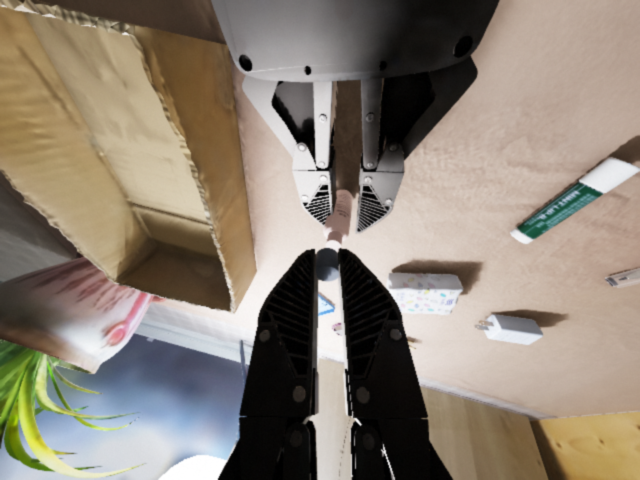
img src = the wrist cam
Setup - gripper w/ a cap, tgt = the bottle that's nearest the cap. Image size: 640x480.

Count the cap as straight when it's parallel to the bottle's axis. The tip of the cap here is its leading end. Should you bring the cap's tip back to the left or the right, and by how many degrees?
The right, 9.5°
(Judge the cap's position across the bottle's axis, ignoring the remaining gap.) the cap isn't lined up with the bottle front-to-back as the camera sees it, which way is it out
forward, toward the camera
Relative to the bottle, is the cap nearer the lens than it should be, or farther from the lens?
Nearer
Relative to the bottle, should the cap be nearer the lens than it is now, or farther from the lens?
Farther
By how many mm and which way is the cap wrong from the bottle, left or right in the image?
2.9 mm left
